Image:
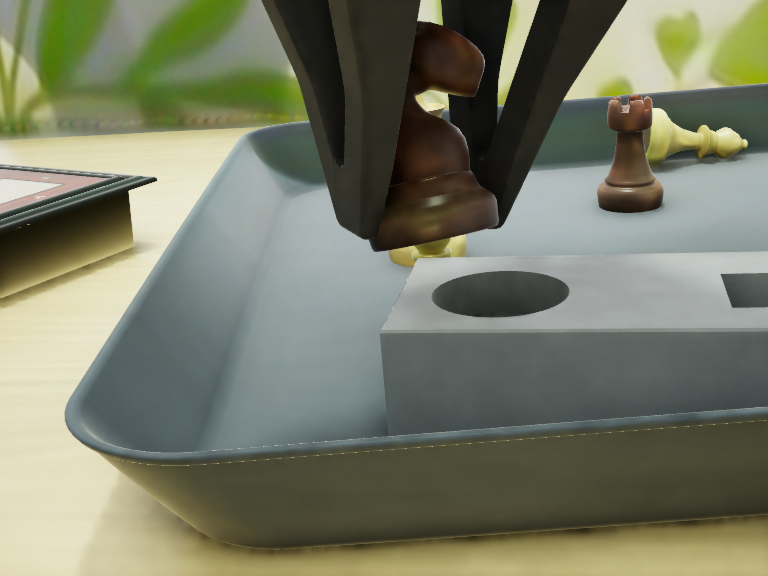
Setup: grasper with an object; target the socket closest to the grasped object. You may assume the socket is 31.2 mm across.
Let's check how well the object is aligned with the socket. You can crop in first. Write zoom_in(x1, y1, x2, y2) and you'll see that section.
zoom_in(200, 0, 620, 420)
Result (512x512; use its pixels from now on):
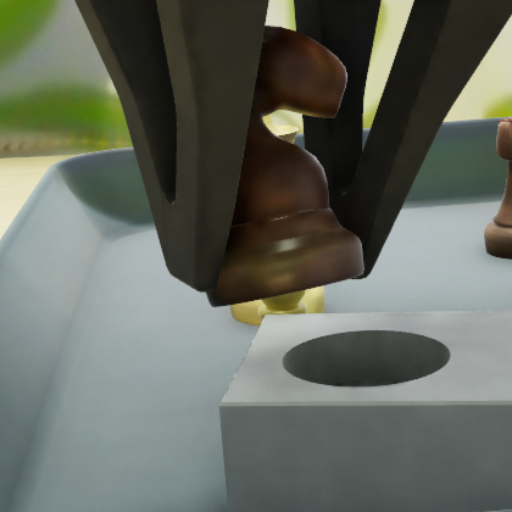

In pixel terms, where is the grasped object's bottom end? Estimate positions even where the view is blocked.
(287, 290)

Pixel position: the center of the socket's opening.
(365, 356)

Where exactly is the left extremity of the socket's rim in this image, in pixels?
(282, 361)

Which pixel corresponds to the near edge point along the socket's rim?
(369, 386)

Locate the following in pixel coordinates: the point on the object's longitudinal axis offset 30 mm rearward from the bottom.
(251, 123)

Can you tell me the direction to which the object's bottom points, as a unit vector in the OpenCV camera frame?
[0.21, 0.97, 0.08]

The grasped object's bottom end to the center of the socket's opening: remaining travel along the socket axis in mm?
16.2 mm

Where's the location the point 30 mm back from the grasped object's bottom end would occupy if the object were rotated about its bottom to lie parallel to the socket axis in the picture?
(276, 121)

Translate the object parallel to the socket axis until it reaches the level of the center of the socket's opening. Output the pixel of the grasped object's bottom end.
(293, 376)

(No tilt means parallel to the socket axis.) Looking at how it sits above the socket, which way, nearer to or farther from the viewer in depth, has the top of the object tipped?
Away from the viewer

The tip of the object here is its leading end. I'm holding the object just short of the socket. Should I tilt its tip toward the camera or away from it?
Away from the camera.

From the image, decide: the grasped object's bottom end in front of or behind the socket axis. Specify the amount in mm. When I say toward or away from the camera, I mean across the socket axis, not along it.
in front, 8.5 mm

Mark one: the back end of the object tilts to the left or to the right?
left

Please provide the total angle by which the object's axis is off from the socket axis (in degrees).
16°
